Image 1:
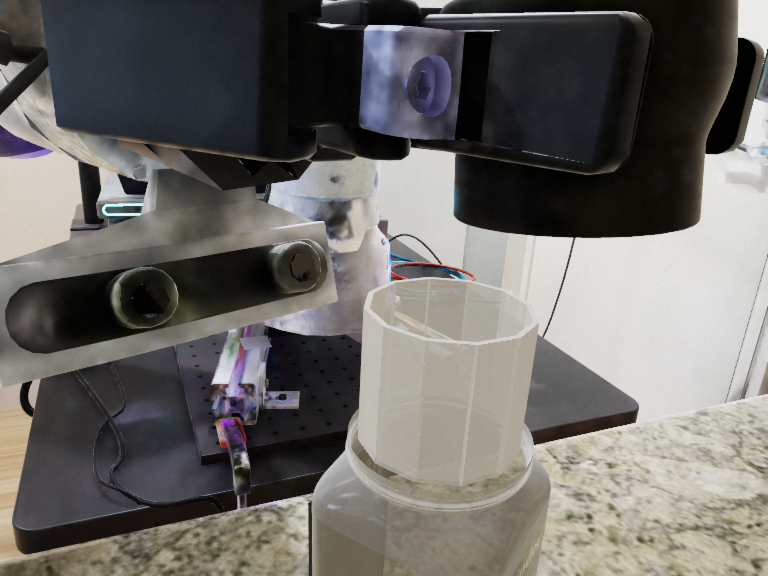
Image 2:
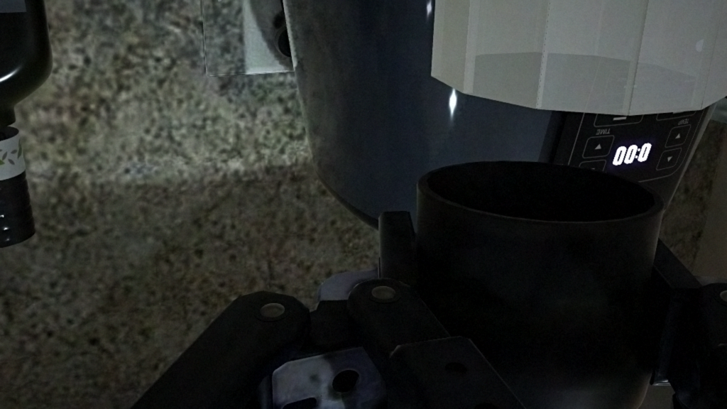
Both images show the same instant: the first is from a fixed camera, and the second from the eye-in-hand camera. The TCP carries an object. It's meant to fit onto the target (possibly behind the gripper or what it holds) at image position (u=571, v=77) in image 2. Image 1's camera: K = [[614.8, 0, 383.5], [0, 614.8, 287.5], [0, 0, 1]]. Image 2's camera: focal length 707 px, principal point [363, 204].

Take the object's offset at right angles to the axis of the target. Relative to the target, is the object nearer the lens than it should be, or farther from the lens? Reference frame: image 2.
Farther
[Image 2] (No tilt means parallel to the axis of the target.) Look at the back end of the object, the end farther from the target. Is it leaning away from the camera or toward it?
Toward it
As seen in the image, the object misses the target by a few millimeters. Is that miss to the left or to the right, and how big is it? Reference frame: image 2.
To the left, 3.2 mm
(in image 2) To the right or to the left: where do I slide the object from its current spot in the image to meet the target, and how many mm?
To the right, 3.2 mm
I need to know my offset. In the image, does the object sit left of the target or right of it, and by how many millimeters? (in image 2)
Left of it, 3.2 mm
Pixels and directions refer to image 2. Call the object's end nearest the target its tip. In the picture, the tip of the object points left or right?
left
